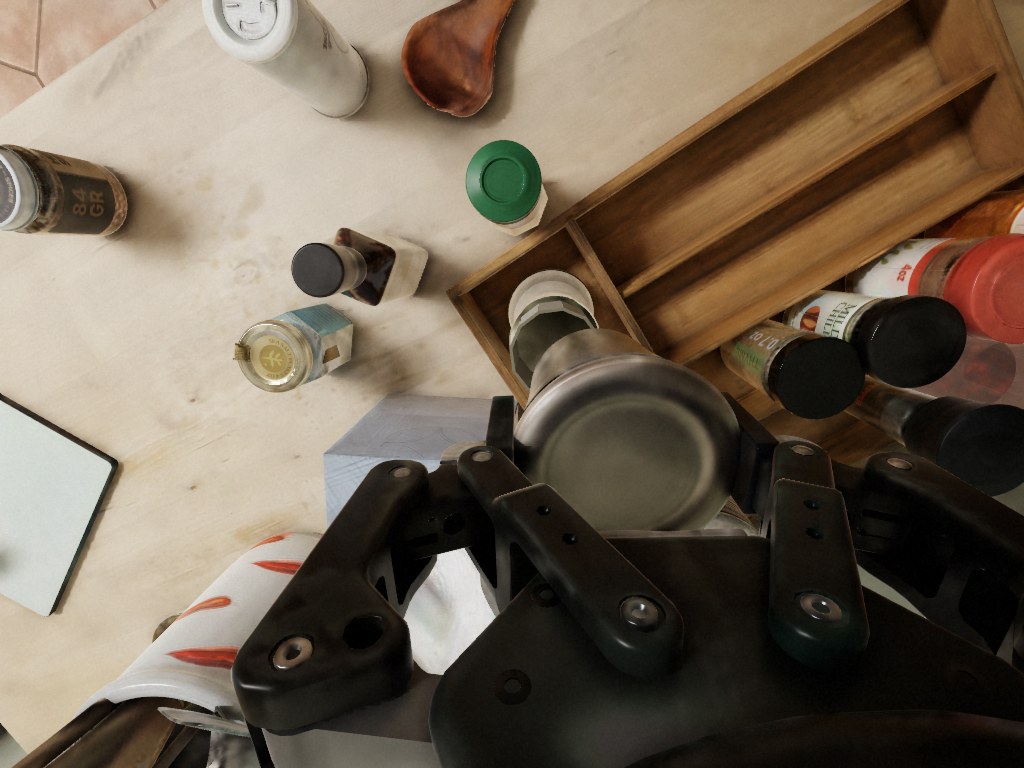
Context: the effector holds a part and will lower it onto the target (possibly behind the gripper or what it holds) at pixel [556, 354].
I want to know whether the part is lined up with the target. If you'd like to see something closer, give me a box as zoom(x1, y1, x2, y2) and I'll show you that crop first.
zoom(460, 300, 690, 530)
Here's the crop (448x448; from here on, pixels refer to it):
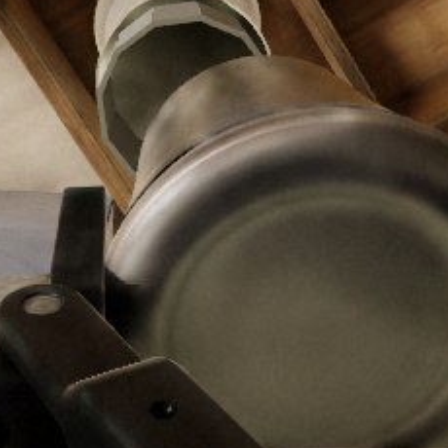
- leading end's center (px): (259, 170)
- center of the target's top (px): (187, 106)
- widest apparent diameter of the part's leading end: 247 px
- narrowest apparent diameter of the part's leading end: 220 px
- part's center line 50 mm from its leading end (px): (308, 295)
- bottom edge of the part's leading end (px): (252, 278)
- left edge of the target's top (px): (96, 105)
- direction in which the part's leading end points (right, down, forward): [0.00, -0.37, 0.93]
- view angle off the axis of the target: 11°
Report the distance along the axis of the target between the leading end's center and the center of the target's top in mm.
Can't tell exactly when looking along the axis: probably 18 to 41 mm. A side view would settle it.
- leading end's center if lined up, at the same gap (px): (191, 141)
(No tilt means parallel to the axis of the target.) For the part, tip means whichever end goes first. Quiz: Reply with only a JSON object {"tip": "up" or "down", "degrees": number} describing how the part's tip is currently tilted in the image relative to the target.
{"tip": "up", "degrees": 7}
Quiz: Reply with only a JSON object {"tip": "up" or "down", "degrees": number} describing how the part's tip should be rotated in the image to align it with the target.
{"tip": "down", "degrees": 7}
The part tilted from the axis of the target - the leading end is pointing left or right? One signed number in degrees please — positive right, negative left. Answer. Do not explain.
-3
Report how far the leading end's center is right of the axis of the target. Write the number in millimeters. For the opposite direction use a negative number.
13.7
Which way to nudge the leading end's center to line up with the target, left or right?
left
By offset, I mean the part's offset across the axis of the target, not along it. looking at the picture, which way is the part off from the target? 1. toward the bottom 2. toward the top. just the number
1
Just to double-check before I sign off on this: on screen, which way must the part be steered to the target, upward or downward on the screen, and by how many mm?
Upward, 5.9 mm
